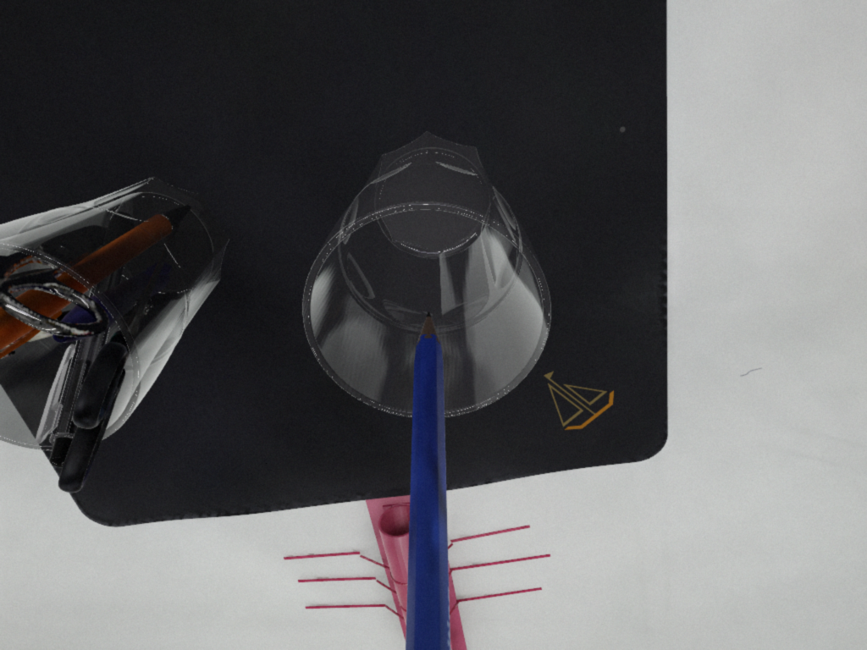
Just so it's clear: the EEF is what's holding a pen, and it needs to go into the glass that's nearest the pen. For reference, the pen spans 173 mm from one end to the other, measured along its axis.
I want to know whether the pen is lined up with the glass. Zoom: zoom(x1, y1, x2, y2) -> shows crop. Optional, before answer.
zoom(100, 40, 600, 540)
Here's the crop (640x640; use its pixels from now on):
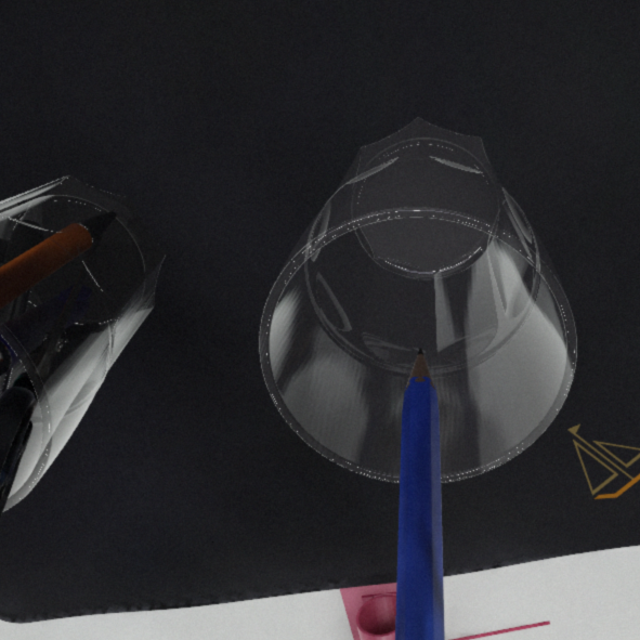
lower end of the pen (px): [420, 348]
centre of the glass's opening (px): [417, 360]
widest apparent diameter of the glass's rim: 300 px
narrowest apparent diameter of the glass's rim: 259 px
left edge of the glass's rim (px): [267, 353]
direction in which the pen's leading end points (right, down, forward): [0.00, -0.60, 0.80]
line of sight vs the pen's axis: 36 deg
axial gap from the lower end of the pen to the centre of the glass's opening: 4.2 mm
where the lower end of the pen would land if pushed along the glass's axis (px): [421, 340]
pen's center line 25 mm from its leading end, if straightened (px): [418, 406]
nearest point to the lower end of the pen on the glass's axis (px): [417, 369]
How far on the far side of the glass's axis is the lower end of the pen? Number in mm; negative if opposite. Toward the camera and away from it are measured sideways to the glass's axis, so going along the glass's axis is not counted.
-5.7
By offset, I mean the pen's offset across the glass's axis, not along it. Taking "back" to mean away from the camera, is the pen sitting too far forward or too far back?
too far forward
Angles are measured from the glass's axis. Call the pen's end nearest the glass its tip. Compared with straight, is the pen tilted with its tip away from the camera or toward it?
It's tilted with its tip toward the camera.
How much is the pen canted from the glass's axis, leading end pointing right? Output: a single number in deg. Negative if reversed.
-1
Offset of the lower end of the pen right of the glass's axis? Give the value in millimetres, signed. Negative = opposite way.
+0.6
